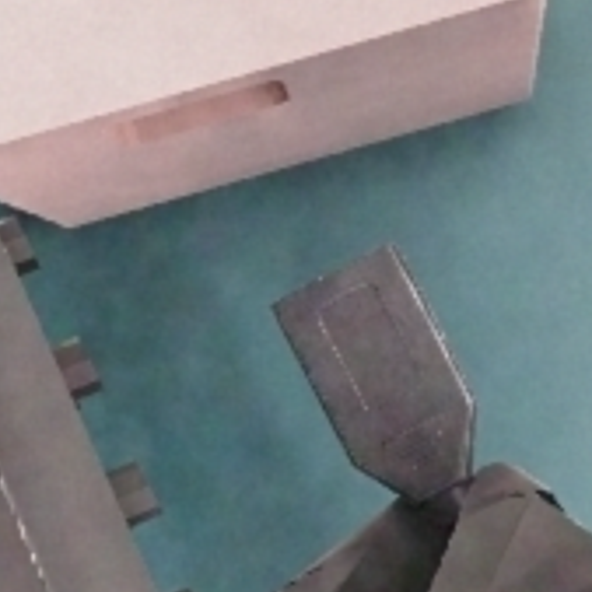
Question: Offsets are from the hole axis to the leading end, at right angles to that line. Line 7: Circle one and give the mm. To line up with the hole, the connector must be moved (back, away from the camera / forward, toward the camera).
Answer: Forward, toward the camera, 3.5 mm
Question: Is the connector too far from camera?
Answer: Yes
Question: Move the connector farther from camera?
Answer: No
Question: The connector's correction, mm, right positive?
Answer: -10.6 mm
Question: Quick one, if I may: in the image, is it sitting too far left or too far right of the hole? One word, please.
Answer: right
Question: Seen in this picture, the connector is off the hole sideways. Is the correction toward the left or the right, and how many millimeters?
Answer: Toward the left, 10.6 mm
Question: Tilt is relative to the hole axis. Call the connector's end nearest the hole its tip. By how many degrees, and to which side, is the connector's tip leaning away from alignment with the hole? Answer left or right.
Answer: 12 degrees, left
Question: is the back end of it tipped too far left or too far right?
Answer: right
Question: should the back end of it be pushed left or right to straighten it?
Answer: left
